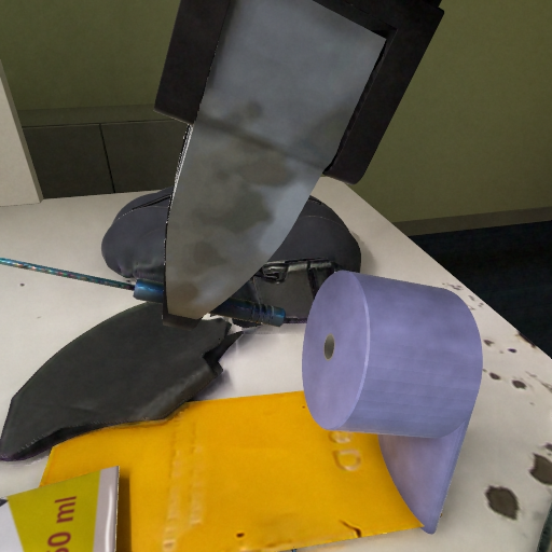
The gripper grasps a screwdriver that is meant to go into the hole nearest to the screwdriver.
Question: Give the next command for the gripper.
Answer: Swing the screwdriver's back end 3° down in the image and 3° farther from the camera, pivoting on its leading end. Move the screwdriver 7.0 mm down in the image and 3.6 mm closer to the camera. Then guide it straight in.
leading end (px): (282, 317)
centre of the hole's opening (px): (329, 347)
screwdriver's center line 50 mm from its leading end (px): (116, 284)
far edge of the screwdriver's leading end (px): (279, 317)
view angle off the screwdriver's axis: 70°
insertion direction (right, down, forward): [0.95, 0.16, 0.26]
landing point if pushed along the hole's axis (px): (327, 324)
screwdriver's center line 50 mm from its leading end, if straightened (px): (115, 293)
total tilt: 4°
